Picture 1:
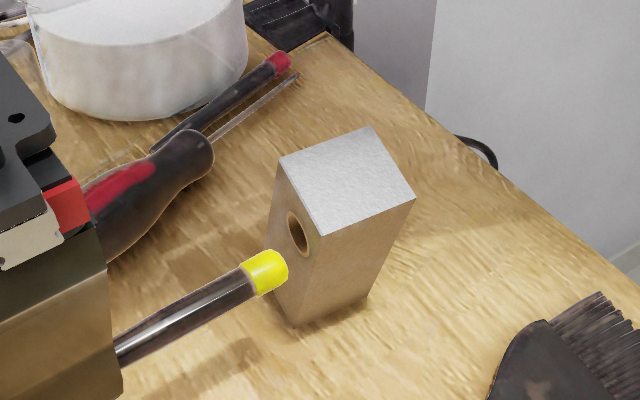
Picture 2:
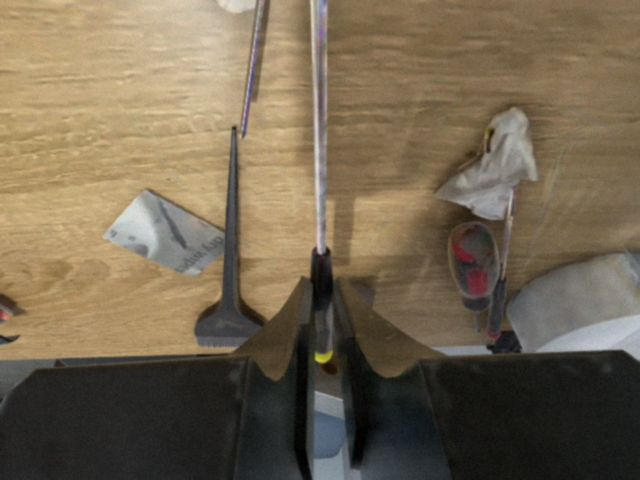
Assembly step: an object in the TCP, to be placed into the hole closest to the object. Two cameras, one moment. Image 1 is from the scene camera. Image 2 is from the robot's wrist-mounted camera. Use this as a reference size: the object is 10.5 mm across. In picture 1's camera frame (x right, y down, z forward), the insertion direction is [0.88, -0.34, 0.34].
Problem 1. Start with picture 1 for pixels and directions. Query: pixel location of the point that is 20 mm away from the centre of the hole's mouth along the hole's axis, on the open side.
(232, 260)

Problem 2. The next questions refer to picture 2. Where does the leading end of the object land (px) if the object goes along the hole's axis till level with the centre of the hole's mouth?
(320, 360)

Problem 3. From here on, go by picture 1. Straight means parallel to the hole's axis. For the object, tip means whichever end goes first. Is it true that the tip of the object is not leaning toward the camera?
Yes

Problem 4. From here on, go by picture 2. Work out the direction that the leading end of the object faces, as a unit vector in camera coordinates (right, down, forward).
[0.01, 0.64, 0.77]

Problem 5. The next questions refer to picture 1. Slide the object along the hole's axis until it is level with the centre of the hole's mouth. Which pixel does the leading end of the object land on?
(307, 252)

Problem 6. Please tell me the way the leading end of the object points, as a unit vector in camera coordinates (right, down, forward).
[0.81, -0.42, 0.41]

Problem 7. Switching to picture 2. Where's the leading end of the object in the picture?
(322, 354)

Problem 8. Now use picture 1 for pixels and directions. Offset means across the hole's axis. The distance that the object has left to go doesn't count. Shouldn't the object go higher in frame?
Yes

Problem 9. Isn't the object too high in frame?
No

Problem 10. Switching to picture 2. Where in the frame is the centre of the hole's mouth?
(331, 363)

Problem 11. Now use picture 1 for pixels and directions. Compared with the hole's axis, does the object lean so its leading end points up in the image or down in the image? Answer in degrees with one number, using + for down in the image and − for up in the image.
-6

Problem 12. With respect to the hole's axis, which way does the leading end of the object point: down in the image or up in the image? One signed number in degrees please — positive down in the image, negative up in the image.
-6

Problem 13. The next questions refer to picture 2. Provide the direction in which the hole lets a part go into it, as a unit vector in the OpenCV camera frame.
[-0.12, 0.63, 0.76]

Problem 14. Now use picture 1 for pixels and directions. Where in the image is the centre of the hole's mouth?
(297, 234)

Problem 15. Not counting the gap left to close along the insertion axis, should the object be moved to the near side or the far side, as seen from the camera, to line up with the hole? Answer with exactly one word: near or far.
far

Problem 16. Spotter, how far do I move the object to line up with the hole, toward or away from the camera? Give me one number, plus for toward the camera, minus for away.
-2 mm

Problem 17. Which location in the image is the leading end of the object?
(280, 263)

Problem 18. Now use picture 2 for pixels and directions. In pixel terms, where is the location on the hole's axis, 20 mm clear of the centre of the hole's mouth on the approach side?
(337, 348)

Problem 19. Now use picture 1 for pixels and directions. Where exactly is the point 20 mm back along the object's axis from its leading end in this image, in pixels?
(218, 297)
